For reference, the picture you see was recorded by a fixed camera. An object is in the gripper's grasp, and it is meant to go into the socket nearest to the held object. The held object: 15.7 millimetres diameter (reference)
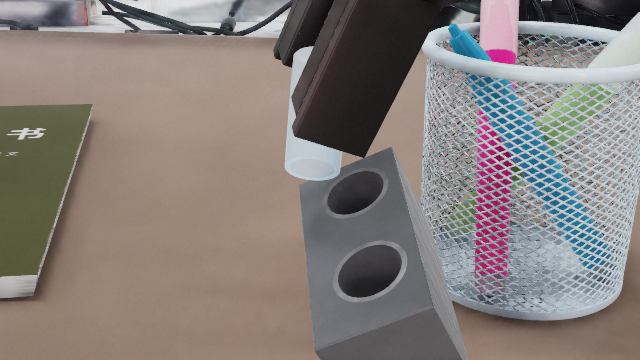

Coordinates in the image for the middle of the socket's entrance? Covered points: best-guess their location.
[355, 192]
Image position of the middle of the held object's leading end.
[312, 168]
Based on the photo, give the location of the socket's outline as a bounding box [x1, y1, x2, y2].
[327, 171, 383, 214]
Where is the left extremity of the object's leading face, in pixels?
[285, 168]
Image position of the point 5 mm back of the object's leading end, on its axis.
[313, 151]
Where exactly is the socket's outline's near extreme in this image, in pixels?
[364, 208]
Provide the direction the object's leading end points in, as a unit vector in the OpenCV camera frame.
[-0.09, 0.90, 0.43]
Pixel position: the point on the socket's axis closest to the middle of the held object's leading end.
[335, 157]
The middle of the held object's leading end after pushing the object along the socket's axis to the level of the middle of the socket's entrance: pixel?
[332, 202]
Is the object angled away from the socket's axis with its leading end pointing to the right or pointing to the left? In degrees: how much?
32° left
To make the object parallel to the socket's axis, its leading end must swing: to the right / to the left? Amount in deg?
32° right
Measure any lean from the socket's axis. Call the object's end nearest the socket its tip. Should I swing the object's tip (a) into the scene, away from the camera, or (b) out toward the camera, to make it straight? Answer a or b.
a
